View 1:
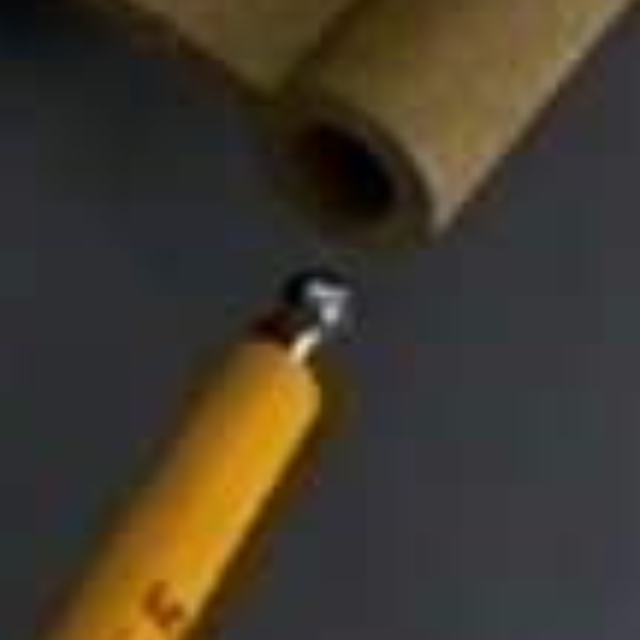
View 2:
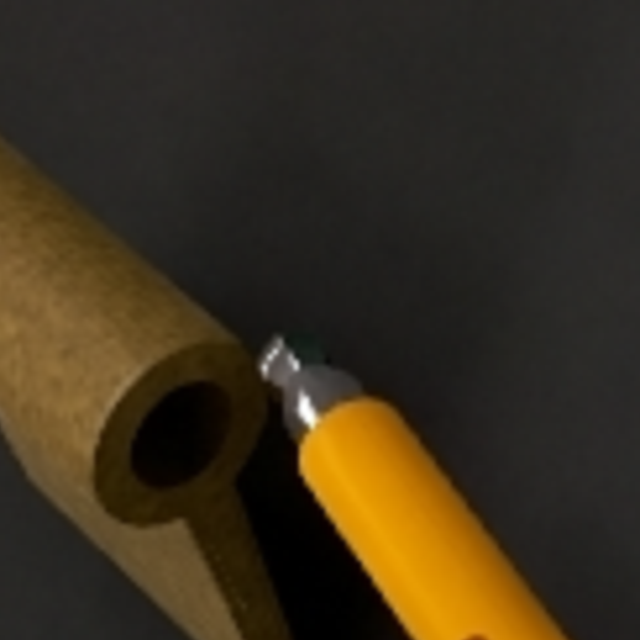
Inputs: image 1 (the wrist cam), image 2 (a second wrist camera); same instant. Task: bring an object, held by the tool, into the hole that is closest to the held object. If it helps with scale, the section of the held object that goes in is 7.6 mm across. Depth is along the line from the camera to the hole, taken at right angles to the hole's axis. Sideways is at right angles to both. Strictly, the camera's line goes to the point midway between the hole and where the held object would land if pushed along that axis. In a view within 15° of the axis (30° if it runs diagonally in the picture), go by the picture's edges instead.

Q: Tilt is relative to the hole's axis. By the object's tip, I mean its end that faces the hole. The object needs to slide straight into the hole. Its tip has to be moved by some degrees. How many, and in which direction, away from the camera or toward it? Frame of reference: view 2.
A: 10 degrees, toward the camera.

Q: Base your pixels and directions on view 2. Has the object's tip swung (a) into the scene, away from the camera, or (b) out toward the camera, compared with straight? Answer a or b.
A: a

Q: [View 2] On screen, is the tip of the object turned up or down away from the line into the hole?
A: up

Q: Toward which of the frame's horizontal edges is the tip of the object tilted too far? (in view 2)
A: Toward the top edge

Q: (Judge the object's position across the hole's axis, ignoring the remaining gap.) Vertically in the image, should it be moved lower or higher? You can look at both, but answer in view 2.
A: Lower

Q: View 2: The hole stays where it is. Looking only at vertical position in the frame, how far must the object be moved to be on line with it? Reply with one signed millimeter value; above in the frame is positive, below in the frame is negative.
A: -9.0 mm
